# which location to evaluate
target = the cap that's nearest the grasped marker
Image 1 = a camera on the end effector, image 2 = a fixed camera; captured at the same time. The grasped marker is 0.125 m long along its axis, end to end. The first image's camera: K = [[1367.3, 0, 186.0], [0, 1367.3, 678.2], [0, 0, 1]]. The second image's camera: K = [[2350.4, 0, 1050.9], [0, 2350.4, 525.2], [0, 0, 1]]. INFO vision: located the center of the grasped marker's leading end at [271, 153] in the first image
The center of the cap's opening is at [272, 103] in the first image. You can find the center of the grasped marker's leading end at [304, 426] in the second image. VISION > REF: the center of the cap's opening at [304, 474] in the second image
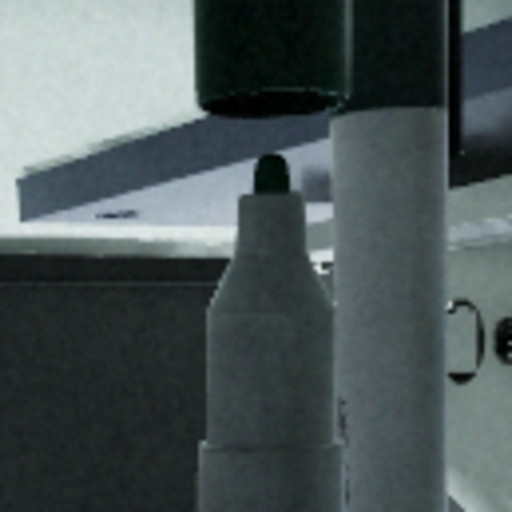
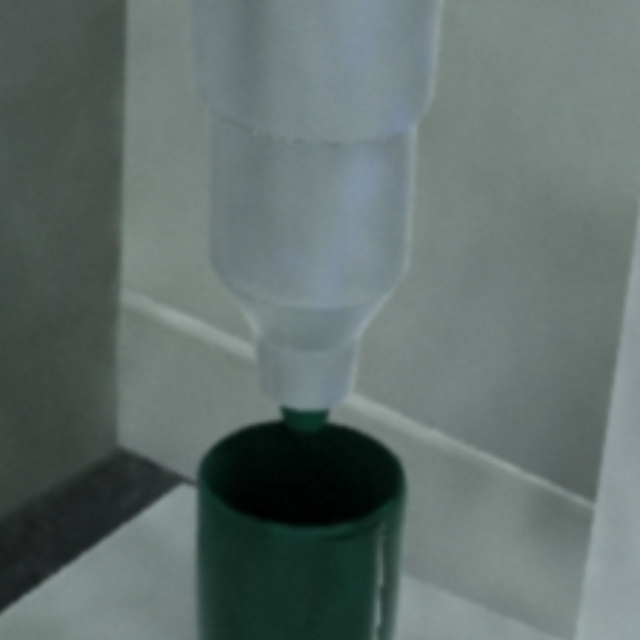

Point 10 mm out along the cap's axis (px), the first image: [276, 204]
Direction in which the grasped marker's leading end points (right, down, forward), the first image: [-0.02, -0.96, -0.28]
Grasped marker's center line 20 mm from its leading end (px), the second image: [312, 208]
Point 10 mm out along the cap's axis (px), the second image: [312, 368]
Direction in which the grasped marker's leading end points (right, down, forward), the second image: [-0.22, 0.77, 0.60]
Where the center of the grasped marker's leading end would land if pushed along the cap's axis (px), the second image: [301, 477]
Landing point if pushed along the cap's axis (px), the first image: [269, 104]
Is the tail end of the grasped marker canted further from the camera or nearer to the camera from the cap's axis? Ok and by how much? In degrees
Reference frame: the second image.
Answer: 3° nearer
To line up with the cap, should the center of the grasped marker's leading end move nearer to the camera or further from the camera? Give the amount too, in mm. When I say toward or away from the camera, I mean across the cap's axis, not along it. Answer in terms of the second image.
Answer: 0.5 mm further
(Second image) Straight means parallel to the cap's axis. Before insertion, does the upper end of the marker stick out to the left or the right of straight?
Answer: left
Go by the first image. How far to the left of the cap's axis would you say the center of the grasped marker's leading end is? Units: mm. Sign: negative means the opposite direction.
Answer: 0.3
